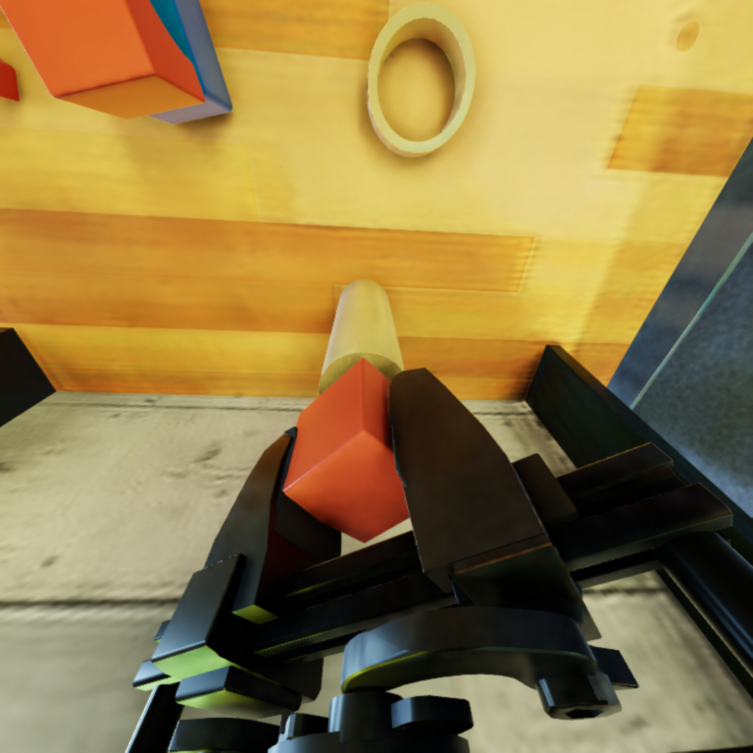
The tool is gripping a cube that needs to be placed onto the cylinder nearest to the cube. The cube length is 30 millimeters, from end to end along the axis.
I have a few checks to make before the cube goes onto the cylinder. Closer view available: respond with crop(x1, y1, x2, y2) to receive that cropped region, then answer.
crop(250, 300, 530, 580)
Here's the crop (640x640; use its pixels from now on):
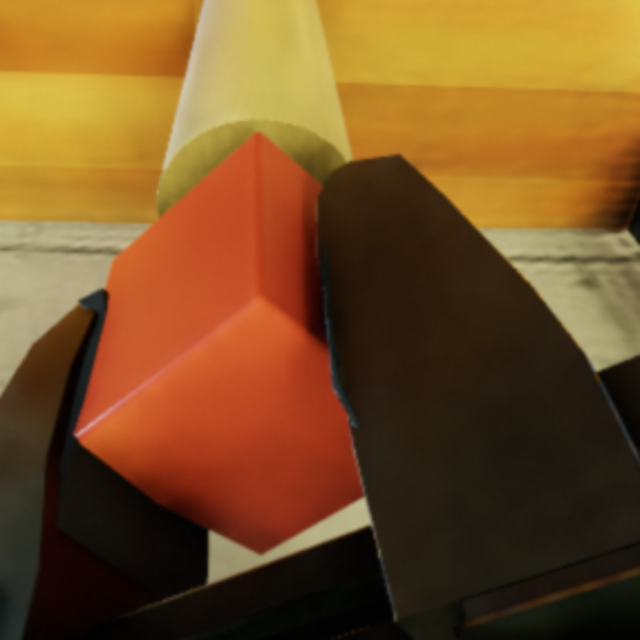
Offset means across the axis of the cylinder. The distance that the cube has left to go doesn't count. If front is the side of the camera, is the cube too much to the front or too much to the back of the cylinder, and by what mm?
Too much to the back, 5.1 mm.
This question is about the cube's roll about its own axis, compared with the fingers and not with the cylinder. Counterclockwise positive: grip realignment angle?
-12°
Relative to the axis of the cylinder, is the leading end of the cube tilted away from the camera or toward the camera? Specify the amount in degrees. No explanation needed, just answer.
away, 1°
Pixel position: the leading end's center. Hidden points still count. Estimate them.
(260, 258)
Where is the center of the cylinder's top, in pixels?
(259, 209)
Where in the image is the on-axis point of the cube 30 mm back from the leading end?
(259, 445)
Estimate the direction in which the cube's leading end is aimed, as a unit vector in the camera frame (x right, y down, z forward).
[-0.03, -0.53, 0.85]
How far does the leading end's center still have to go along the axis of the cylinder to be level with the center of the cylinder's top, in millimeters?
4.7 mm
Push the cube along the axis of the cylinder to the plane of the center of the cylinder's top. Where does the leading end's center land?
(260, 237)
